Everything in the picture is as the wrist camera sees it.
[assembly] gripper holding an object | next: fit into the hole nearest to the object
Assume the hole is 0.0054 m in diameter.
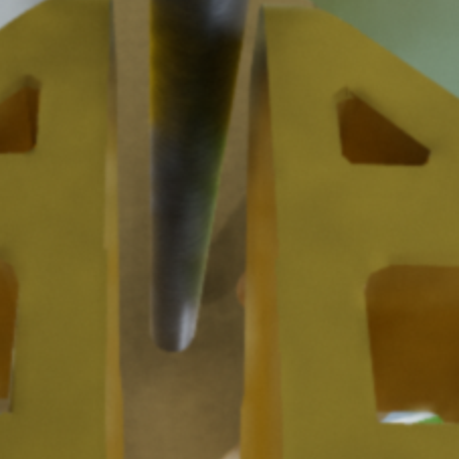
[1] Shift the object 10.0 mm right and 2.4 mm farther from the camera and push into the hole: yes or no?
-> No. Tilt the object's rear end 8° left and 4° farther from the camera, pivoting on its leading end. Then make that move, and push it straight in.
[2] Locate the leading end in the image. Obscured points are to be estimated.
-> (171, 333)
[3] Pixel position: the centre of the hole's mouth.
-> (263, 289)
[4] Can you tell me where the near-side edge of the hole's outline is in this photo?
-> (271, 313)
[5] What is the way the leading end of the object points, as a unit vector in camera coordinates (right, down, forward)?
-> [-0.03, 0.41, 0.91]
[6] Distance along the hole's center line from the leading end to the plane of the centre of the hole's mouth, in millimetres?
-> 2.3 mm
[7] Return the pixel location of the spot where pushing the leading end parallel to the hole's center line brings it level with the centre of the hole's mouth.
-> (174, 340)
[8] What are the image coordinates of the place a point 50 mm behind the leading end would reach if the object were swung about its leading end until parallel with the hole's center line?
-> (79, 108)
